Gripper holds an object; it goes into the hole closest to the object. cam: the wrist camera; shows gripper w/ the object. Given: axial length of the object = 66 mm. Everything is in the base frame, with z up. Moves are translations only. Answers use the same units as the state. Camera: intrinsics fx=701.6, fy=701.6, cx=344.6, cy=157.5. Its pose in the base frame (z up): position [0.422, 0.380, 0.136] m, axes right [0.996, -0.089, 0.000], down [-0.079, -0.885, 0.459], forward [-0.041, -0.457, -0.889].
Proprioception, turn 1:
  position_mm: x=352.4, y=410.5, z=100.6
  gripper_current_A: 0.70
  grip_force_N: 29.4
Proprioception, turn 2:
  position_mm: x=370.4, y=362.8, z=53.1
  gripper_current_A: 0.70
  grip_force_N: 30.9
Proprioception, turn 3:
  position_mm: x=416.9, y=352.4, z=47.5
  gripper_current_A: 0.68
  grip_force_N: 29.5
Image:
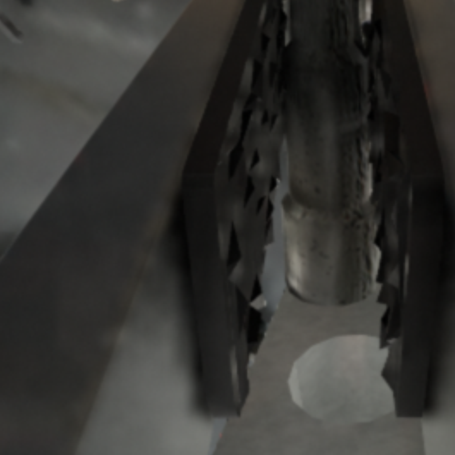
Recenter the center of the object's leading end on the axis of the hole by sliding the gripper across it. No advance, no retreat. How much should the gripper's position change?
x=1.7, y=0.0, z=5.0

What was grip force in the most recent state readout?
29.5 N
